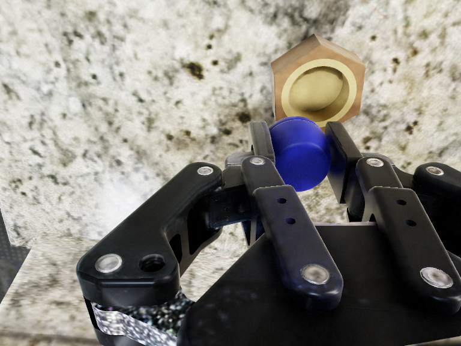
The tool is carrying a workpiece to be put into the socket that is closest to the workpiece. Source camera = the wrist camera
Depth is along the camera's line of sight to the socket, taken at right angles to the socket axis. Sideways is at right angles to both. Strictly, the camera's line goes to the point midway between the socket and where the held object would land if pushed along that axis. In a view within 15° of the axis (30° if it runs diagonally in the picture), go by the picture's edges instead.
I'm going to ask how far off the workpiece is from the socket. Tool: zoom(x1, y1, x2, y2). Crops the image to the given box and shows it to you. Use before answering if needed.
zoom(170, 0, 410, 240)
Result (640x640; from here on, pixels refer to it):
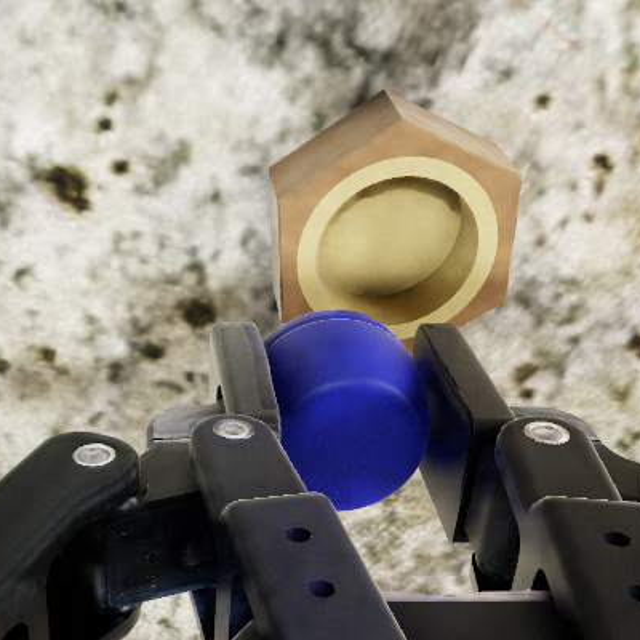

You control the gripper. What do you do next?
Tilt the workpiece's tail end 4 degrees away from the camera, pivoting on its leading end. Shift the workpiece 20.6 mm right and 2.2 mm toward the camera. Then push it straight in.
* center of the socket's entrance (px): (396, 254)
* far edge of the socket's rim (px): (417, 319)
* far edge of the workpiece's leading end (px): (351, 444)
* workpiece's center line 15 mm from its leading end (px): (339, 423)
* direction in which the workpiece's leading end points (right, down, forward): [-0.01, -0.55, 0.84]
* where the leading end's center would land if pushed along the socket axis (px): (303, 301)
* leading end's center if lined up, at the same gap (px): (432, 331)
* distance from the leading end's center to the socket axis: 20.7 mm
